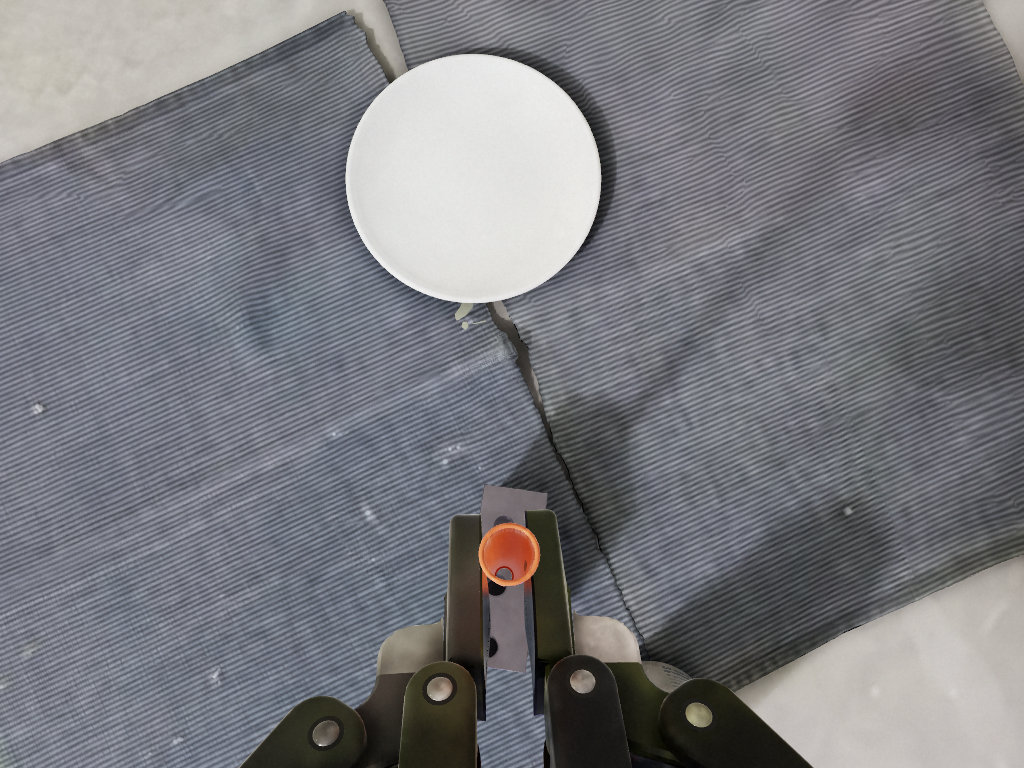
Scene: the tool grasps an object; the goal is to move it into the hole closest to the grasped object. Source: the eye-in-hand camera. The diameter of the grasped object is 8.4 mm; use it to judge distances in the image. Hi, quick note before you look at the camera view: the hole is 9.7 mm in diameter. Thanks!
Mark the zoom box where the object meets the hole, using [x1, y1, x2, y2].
[460, 530, 560, 630]
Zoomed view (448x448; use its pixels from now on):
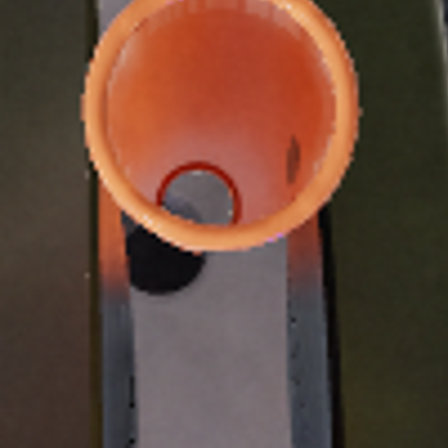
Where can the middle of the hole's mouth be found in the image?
x=159, y=243
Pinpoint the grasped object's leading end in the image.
x=197, y=206
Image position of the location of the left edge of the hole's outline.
x=110, y=243
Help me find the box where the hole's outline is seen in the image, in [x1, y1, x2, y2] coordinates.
[110, 193, 208, 294]
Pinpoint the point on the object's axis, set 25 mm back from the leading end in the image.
x=198, y=203
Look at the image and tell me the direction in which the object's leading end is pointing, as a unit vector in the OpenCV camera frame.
[-0.01, 0.26, 0.96]
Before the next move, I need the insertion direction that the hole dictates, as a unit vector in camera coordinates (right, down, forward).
[-0.02, 0.36, 0.93]
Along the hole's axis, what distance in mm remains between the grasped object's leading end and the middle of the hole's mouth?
Can't tell exactly when looking along the axis: about 1 to 36 mm. A side view would help.
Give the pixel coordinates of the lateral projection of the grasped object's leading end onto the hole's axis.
x=159, y=234
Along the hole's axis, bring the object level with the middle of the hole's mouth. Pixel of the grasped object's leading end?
x=196, y=216
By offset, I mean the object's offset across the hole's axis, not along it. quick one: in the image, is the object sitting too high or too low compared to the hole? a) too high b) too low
a
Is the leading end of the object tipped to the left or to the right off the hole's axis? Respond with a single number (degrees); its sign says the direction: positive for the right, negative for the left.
0
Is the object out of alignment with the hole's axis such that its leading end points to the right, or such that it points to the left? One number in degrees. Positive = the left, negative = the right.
0
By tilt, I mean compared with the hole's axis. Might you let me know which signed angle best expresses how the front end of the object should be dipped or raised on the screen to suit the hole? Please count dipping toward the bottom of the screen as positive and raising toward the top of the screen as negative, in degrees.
+6°
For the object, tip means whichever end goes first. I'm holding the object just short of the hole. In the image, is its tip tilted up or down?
Up
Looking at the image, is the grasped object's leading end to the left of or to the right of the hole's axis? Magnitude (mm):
3.7 mm right
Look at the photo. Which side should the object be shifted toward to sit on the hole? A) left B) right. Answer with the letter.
A
